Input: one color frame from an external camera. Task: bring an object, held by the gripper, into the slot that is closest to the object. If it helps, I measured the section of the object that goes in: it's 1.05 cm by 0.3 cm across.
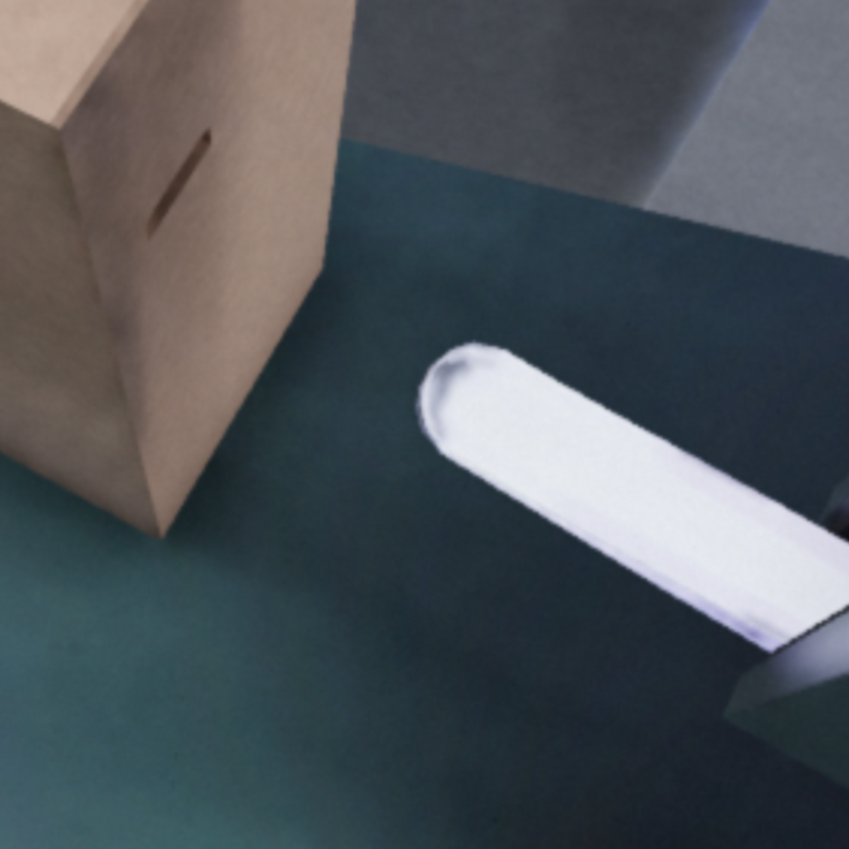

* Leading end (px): (428,374)
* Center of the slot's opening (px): (178,182)
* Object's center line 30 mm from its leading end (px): (731,550)
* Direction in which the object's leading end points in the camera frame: [-0.86, -0.51, 0.04]
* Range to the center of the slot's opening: 12.2 cm
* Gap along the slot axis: 27.5 mm
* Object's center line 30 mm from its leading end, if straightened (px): (754,539)
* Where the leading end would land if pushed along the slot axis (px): (154,235)
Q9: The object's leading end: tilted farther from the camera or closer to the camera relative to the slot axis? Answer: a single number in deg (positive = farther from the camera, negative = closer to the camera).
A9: -8
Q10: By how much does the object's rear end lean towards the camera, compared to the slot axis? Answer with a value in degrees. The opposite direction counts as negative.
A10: -8
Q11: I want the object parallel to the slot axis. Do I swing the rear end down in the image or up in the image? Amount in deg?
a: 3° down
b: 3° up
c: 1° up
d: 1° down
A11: b
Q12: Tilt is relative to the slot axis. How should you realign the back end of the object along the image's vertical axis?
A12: Tilt it up
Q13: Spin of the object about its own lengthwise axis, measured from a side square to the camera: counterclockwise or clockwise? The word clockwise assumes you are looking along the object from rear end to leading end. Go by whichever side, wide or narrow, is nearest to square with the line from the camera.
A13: Clockwise
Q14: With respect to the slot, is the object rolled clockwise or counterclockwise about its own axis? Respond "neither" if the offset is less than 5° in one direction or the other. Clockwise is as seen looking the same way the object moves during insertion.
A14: neither
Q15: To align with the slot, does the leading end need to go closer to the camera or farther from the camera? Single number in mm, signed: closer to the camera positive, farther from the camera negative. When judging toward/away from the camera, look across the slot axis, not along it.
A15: 0.5
